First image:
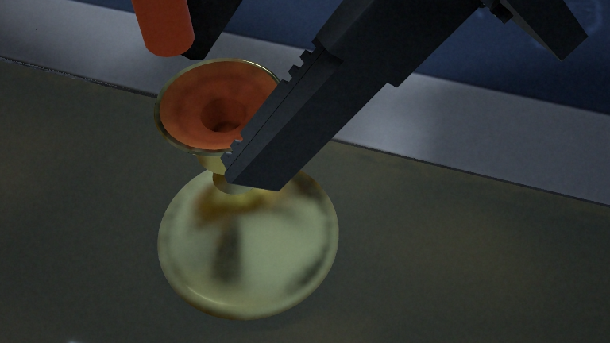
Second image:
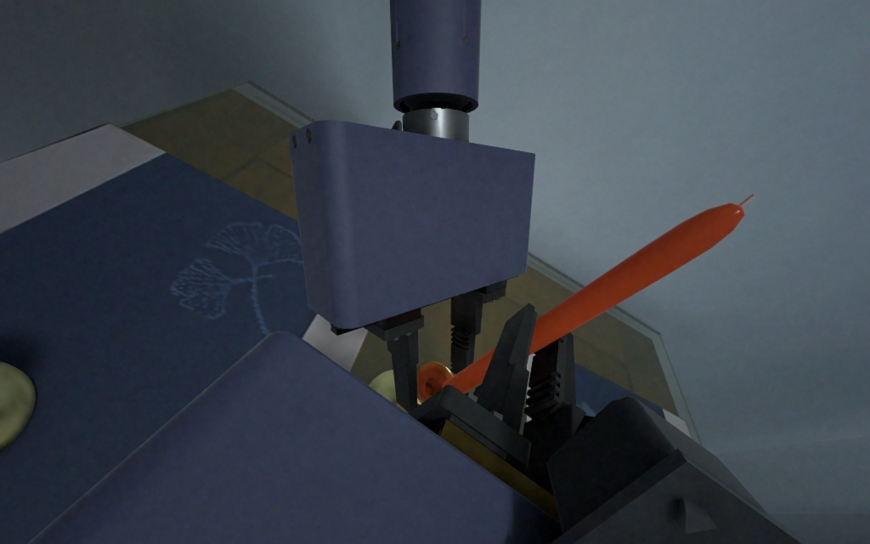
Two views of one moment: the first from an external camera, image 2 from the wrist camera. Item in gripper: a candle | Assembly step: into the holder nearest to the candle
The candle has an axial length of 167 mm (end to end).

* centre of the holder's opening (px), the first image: (220, 101)
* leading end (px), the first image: (170, 43)
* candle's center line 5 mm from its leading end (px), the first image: (165, 25)
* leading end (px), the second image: (449, 390)
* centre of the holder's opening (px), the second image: (436, 384)
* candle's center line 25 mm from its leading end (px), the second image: (468, 378)
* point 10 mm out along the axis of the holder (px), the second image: (443, 380)
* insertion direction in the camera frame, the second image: [-0.46, 0.56, 0.69]
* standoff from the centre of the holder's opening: 18.6 mm
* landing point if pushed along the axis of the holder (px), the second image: (435, 398)
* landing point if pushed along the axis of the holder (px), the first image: (186, 98)

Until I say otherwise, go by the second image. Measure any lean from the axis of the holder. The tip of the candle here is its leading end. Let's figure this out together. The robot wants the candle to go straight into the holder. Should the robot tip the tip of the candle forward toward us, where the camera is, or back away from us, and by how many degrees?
Forward toward us, 2 degrees.

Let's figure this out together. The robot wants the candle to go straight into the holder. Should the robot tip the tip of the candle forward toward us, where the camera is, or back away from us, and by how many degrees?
Forward toward us, 2 degrees.

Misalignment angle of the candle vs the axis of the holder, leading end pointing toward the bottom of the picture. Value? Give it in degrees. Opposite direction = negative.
1

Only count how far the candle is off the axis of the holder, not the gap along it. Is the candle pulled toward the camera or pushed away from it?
pulled

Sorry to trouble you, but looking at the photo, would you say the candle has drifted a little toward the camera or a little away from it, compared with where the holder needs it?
toward

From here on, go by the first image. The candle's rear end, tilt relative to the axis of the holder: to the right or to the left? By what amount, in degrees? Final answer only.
1° right
